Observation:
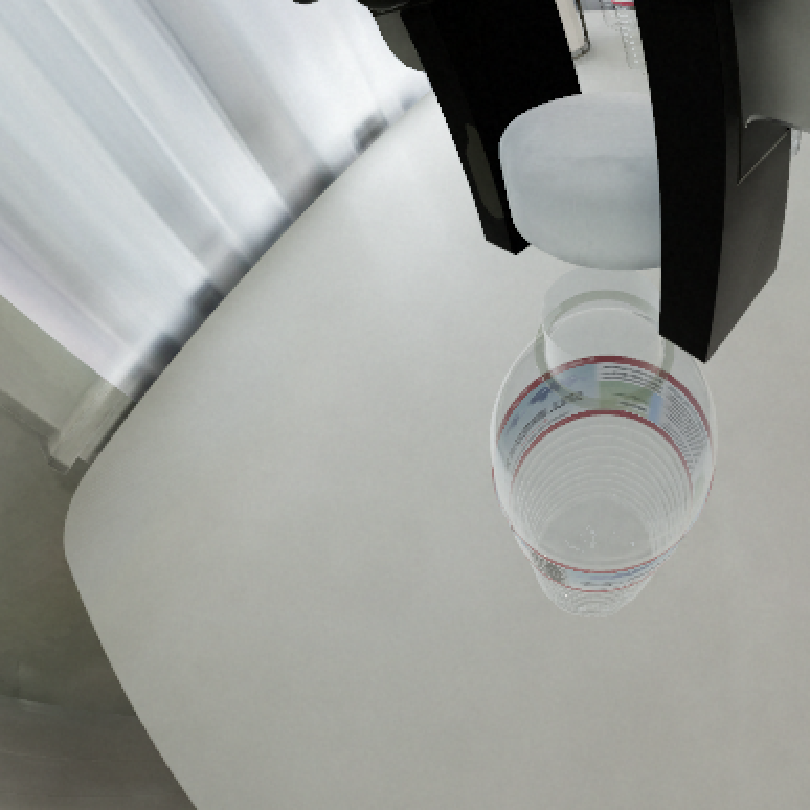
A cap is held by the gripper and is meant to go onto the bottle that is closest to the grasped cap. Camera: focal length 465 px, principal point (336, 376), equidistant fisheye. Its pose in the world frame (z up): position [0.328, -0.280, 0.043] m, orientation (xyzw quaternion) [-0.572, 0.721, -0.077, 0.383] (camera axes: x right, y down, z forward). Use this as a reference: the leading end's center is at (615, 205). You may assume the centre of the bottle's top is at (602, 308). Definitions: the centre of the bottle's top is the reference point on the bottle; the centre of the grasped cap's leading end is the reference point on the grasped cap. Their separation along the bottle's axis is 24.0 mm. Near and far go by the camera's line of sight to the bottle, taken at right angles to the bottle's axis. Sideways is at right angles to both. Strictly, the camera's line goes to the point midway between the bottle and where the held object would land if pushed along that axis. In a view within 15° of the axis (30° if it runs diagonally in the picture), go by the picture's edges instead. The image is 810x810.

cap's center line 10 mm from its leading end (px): (608, 134)
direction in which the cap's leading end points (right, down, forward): [0.40, 0.63, 0.66]
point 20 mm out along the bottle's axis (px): (592, 215)
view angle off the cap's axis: 59°
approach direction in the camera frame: [0.46, 0.55, 0.69]
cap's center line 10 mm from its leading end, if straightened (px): (606, 138)
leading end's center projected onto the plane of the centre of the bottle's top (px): (622, 323)

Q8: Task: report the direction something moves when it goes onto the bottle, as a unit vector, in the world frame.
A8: [0.00, 0.00, -1.00]

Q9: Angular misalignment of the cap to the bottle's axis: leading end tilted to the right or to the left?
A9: left

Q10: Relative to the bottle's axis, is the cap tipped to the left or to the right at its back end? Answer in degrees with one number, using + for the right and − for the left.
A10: 2

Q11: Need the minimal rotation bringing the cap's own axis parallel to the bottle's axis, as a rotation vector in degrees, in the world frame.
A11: [-4, -5, 0]

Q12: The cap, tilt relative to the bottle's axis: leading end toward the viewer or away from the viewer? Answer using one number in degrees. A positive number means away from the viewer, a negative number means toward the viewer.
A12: -6

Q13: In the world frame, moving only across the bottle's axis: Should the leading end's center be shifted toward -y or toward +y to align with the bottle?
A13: +y

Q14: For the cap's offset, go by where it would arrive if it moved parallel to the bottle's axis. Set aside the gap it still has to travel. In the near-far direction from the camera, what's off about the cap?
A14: It's too near the camera.

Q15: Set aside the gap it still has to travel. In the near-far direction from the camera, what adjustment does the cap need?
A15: Move it farther from the camera.

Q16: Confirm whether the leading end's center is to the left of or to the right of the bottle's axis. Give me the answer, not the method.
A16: right

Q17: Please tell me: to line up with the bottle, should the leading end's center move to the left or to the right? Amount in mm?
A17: left, 3.5 mm
